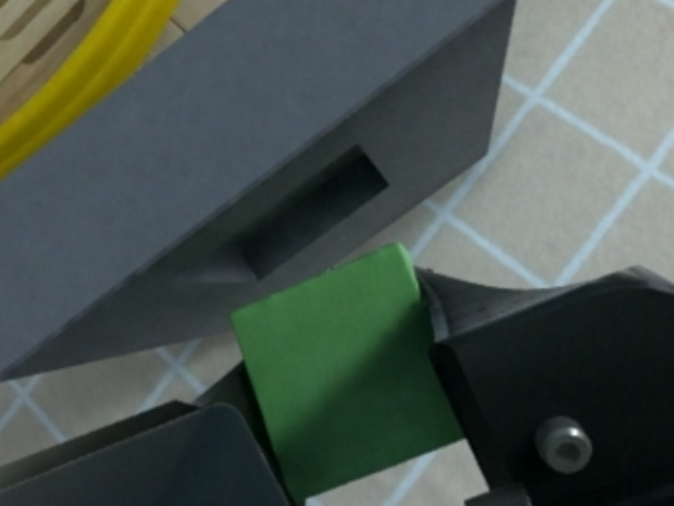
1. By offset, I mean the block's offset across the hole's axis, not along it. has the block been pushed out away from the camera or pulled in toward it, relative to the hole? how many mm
pushed out away from the camera, 9.0 mm
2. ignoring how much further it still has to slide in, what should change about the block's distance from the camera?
make it closer
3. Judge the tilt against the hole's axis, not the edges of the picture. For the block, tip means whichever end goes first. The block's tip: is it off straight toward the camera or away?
Toward, by 4°.
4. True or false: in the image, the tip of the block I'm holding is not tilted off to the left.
True
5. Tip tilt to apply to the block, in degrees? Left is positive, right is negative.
+12°
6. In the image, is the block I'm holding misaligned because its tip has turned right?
Yes
